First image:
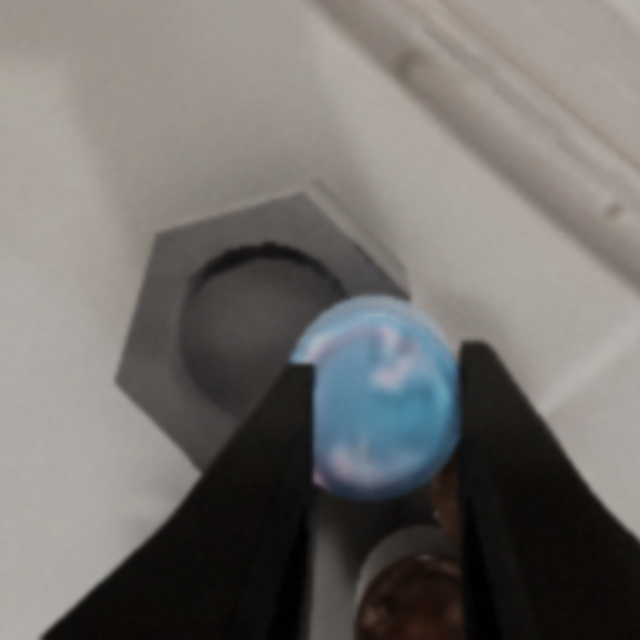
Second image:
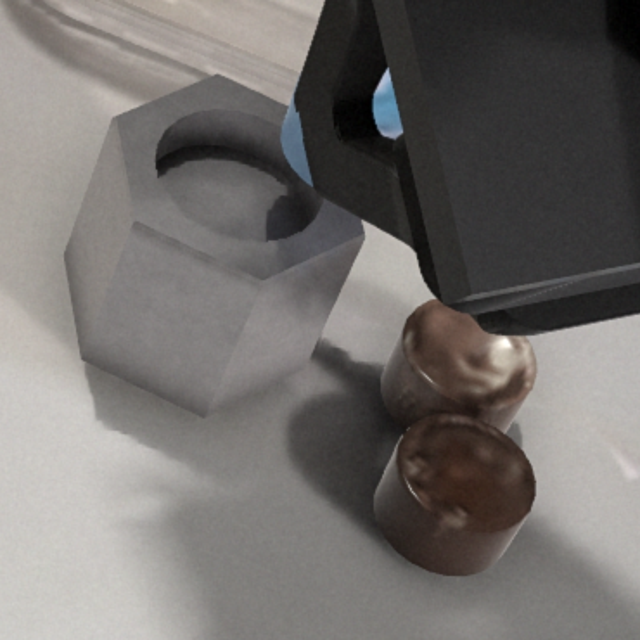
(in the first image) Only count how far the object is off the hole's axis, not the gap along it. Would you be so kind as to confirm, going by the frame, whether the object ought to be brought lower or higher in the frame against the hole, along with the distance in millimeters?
Higher, 3 mm
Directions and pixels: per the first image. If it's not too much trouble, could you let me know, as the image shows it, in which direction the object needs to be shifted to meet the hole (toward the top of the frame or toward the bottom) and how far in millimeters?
Toward the top of the frame, 3 mm
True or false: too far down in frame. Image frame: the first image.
True
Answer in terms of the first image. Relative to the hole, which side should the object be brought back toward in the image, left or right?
Left
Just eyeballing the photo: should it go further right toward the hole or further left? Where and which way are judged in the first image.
It should go further left.
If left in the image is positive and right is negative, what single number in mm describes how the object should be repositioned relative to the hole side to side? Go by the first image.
+13 mm
